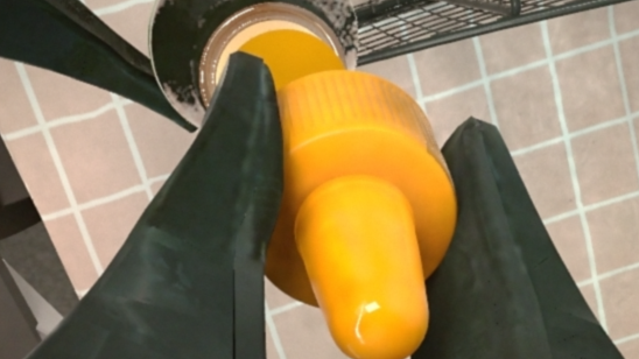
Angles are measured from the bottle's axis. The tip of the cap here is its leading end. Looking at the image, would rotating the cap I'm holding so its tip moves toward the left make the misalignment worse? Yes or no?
No
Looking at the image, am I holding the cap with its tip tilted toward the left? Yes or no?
No
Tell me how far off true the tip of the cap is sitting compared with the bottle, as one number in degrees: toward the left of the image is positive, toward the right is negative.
-3°
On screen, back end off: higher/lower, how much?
Lower, 10°
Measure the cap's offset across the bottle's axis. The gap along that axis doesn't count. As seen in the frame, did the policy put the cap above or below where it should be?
Below
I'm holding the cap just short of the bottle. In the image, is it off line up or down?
down
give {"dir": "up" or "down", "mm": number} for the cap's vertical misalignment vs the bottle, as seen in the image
{"dir": "down", "mm": 4.5}
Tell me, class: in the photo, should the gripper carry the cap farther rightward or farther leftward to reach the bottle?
It should carry it farther leftward.
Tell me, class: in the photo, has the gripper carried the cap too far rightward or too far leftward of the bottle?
It has carried it too far rightward.
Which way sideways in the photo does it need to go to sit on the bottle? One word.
left
